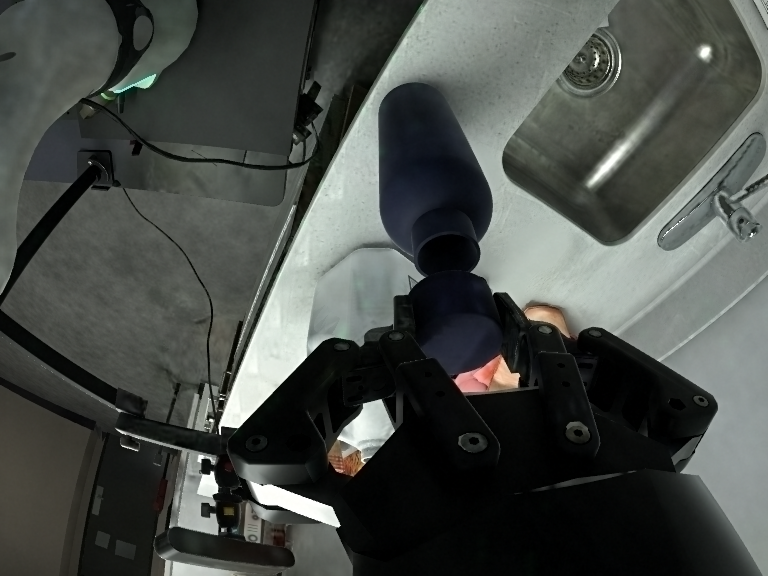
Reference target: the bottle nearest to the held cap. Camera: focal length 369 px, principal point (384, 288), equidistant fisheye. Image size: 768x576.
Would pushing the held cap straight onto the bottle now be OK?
No. Tilt the held cap's rear end 5.8° further from the camera, pivoting on its leading end. Move the held cap 3.6 mm to the right. Then guide it straight on.
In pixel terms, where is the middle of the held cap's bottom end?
(448, 303)
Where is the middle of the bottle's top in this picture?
(447, 257)
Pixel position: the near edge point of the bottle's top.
(442, 231)
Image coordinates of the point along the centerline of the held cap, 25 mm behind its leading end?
(456, 343)
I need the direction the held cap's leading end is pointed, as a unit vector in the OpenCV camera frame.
[-0.01, -0.66, 0.75]
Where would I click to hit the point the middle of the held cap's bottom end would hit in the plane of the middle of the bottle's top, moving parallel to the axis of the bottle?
(440, 259)
